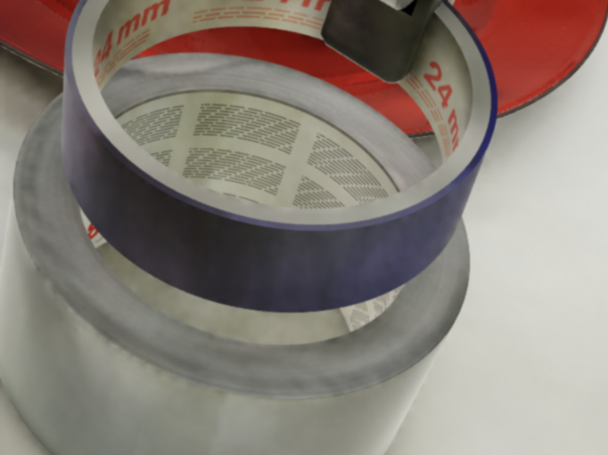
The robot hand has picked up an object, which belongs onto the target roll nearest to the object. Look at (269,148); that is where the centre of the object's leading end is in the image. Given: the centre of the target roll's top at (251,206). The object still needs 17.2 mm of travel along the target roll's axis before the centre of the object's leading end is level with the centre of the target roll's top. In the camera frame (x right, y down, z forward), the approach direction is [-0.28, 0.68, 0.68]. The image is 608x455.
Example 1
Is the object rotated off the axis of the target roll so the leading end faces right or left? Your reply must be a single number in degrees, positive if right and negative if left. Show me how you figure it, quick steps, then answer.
Leading end at (269,148)
20 mm back along its center line: (282,80)
If it were straight, that would be at (292,78)
The difference has a component of 8.6 px left
At about 4.95 px/mm, that's 8.6 / 4.95 = 1.7 mm
Its back end leans asin(1.7 / 20) = 5° that way, so its leading end points right
=> 5

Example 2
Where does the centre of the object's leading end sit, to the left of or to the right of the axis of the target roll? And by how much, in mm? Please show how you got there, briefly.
Leading end at (269,148), target roll at (251,206)
Gap along the axis ≈ 17.2 mm
Pushed straight on, it lands at (250,203)
Its miss has a component of 2.4 px left
Scale that way ≈ 4.53 px/mm
Offset = 2.4 / 4.53 = 0.5 mm
=> 0.5 mm left

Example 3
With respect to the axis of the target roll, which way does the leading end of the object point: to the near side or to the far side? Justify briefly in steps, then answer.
If it were straight, the object would be seen about 49° from end-on
It's seen about 44° from end-on
Its back end leans 49 - 44 = 5° to the near side, so its leading end points to the far side
=> far side
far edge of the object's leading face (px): (310,21)
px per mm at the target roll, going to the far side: 3.1
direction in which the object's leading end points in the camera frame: [-0.18, 0.65, 0.74]
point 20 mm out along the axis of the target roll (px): (273,142)
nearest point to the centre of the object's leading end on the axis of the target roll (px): (270,151)
